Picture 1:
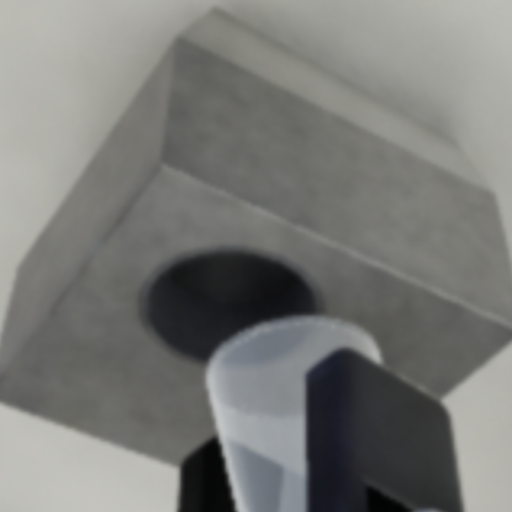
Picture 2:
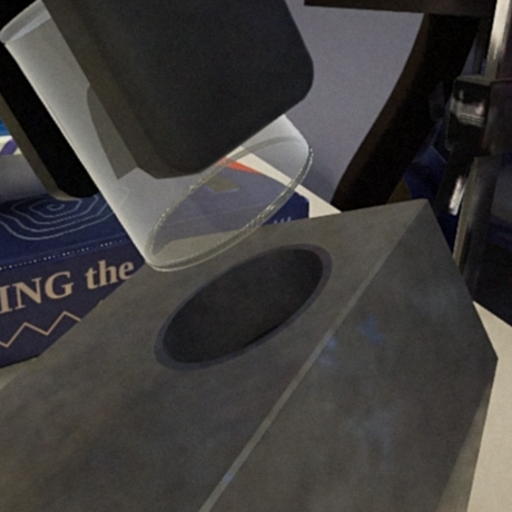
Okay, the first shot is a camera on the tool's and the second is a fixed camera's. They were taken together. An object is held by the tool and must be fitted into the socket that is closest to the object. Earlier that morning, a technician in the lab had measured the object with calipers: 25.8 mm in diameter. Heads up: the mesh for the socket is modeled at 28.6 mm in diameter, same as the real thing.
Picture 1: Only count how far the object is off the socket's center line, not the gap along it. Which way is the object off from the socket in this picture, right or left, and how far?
Right, 10 mm
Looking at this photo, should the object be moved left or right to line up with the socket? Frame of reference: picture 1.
It should be moved left.
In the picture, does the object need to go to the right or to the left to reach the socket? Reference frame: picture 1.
It needs to go to the left.
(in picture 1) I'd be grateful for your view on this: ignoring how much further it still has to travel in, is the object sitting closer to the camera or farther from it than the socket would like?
closer
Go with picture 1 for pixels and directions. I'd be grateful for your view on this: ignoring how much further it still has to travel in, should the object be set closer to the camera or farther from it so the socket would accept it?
farther
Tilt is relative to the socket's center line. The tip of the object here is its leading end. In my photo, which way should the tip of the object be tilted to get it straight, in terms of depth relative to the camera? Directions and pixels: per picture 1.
Away from the camera
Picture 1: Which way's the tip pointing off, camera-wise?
Toward the camera.
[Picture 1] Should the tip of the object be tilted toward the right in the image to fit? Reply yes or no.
yes
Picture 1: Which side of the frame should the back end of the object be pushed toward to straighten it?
Left
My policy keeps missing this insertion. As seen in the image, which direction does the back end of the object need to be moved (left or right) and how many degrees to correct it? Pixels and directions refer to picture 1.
Left, 7 degrees
